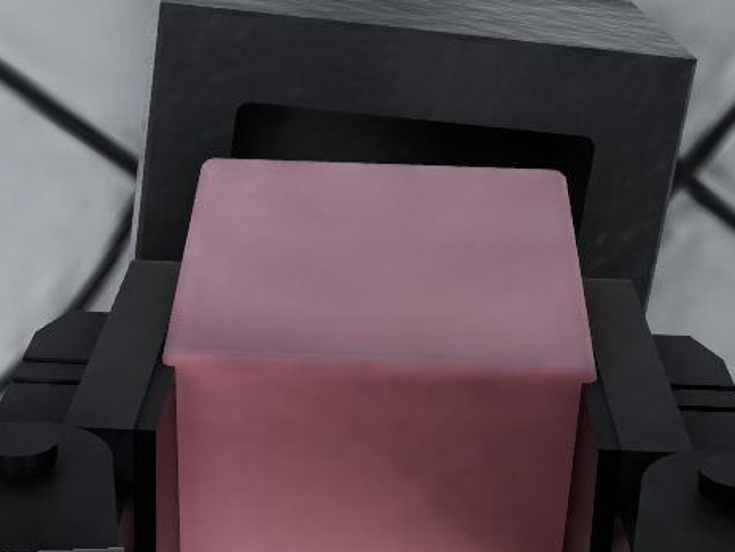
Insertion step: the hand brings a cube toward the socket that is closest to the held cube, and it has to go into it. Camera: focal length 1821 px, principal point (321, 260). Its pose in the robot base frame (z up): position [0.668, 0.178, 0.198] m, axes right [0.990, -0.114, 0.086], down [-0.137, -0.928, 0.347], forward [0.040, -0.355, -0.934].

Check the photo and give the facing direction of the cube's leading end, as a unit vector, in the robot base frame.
[0.14, 0.17, -0.97]

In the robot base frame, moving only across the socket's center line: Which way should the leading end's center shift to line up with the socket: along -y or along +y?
-y

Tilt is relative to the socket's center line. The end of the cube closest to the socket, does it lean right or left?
It leans right.

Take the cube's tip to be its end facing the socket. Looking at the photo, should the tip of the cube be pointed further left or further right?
It should be pointed further left.

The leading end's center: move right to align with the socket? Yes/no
yes

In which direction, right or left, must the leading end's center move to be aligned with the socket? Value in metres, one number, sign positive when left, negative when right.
-0.002

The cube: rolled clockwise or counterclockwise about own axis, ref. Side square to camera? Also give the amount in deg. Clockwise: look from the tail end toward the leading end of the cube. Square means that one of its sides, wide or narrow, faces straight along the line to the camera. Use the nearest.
clockwise, 1°

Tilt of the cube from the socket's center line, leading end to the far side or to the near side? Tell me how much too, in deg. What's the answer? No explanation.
near side, 8°

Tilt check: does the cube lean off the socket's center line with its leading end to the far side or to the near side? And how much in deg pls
near side, 8°

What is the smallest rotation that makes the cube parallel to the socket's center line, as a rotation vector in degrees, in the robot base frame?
[-10, 8, 0]

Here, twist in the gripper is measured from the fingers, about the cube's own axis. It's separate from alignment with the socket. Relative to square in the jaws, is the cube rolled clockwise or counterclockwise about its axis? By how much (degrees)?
0°

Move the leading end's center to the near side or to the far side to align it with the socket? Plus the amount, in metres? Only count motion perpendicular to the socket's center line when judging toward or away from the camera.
far side, 0.003 m

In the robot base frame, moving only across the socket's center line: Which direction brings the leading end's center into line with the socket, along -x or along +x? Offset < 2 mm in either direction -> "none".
+x

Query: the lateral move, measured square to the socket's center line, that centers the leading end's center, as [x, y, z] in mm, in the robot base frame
[2.8, -2.5, 0.0]

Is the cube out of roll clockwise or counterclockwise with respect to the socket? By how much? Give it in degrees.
counterclockwise, 7°

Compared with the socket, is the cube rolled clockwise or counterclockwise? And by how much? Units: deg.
counterclockwise, 7°
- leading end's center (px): (377, 309)
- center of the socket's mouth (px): (394, 285)
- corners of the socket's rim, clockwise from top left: (237, 100), (597, 137), (537, 454), (199, 427)
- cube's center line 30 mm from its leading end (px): (372, 509)
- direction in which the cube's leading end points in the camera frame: [0.04, -0.51, 0.86]
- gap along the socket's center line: 0.012 m
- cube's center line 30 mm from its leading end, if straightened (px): (421, 450)
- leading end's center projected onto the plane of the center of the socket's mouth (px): (364, 266)
